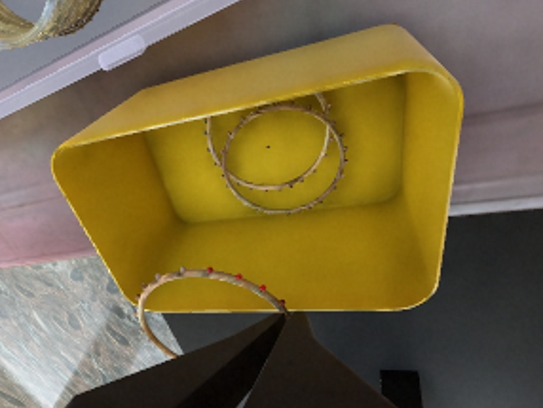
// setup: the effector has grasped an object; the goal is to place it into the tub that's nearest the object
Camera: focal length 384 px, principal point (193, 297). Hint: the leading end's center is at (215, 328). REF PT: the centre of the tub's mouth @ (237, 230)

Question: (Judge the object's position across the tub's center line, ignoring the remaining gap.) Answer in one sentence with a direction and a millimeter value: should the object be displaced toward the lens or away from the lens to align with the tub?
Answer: It should be displaced 19.2 mm toward the lens.
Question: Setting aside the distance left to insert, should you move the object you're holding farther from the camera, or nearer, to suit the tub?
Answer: Nearer
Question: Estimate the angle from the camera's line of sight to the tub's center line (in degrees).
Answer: 38
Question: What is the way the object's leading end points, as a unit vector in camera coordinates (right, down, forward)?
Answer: [0.27, -0.71, 0.64]
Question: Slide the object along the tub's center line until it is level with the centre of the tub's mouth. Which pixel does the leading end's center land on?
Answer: (233, 270)
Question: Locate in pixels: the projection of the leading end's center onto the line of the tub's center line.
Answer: (217, 287)
